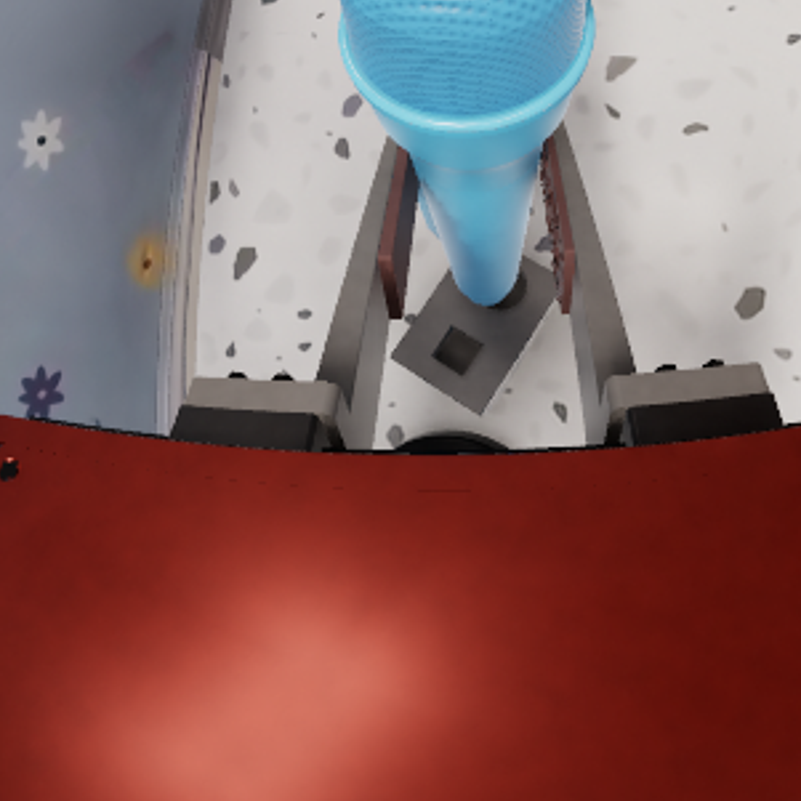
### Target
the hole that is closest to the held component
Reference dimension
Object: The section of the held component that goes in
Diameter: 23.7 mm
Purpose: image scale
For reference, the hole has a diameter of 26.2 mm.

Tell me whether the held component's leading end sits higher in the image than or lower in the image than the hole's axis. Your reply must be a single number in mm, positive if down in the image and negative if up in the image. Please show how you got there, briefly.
Leading end at (486, 283), hole at (500, 284)
Gap along the axis ≈ 3.6 mm
Pushed straight in, it lands at (486, 285)
Its miss has a component of 0.6 px down in the image
Scale that way ≈ 1.96 px/mm
Offset = 0.6 / 1.96 = 0.3 mm
=> 0.3

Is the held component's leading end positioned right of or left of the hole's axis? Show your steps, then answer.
Leading end at (486, 283), hole at (500, 284)
Gap along the axis ≈ 3.6 mm
Pushed straight in, it lands at (486, 285)
Its miss has a component of 13.6 px left
Scale that way ≈ 2.03 px/mm
Offset = 13.6 / 2.03 = 6.7 mm
=> left

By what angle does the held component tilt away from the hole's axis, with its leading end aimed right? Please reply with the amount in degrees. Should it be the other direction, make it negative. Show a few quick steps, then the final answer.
Leading end at (486, 283)
50 mm back along its center line: (484, 252)
If it were straight, that would be at (481, 253)
The difference has a component of 2.2 px right
At about 2.42 px/mm, that's 2.2 / 2.42 = 0.9 mm
Its back end leans asin(0.9 / 50) = 1° that way, so its leading end points left
=> -1

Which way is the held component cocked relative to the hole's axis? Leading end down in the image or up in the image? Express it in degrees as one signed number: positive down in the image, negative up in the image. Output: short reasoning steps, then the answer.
Leading end at (486, 283)
50 mm back along its center line: (484, 252)
If it were straight, that would be at (481, 253)
The difference has a component of 1.4 px up in the image
At about 2.31 px/mm, that's 1.4 / 2.31 = 0.6 mm
Its back end leans asin(0.6 / 50) = 1° that way, so its leading end points down in the image
=> 1

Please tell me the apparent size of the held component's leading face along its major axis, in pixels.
47 px

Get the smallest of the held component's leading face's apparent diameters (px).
45 px

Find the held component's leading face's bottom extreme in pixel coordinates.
(486, 306)
